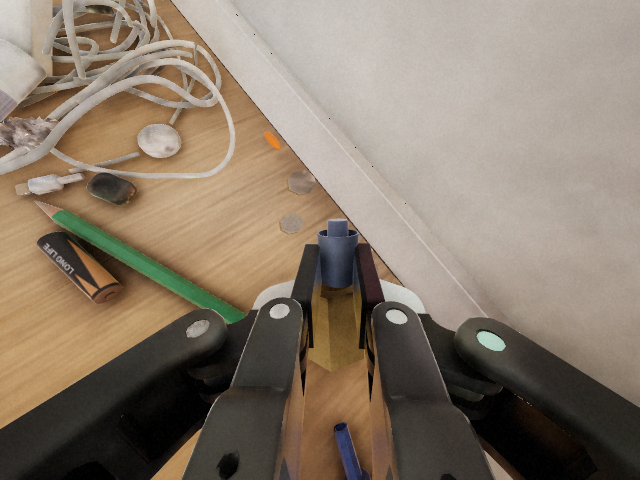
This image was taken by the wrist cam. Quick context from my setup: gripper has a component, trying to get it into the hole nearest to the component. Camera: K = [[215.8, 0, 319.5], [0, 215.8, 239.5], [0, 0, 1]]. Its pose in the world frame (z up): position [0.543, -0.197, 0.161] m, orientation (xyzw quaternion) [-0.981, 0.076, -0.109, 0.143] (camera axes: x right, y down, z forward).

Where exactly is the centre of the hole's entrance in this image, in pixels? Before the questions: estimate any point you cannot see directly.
[331, 280]
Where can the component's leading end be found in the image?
[338, 280]
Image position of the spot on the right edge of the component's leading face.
[354, 280]
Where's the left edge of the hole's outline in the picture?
[309, 281]
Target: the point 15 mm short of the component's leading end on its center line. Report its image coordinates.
[337, 249]
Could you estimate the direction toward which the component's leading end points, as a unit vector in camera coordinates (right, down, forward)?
[0.03, 0.97, 0.24]
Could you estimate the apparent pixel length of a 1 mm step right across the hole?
1.9
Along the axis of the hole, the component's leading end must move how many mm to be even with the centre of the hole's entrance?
7.2 mm
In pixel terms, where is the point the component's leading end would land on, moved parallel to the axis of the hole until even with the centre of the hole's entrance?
[338, 294]
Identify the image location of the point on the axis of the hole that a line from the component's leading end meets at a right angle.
[330, 268]
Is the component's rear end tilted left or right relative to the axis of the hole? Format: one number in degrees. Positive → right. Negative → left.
+2
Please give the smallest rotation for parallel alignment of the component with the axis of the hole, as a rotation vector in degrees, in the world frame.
[1, -1, 2]
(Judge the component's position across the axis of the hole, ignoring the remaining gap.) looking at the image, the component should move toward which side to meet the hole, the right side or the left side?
the left side
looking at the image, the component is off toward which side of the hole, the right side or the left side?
the right side
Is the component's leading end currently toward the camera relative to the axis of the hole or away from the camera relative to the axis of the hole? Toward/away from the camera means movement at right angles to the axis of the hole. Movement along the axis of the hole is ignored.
toward
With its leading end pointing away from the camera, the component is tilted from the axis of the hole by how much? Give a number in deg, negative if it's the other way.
-1
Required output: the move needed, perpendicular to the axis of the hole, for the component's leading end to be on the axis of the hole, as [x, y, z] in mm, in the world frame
[1.3, 8.1, -13.4]
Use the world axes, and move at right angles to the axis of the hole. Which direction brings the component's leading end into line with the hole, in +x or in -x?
+x
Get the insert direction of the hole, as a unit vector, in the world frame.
[0.00, -0.85, -0.52]
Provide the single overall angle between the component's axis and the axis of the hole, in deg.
2
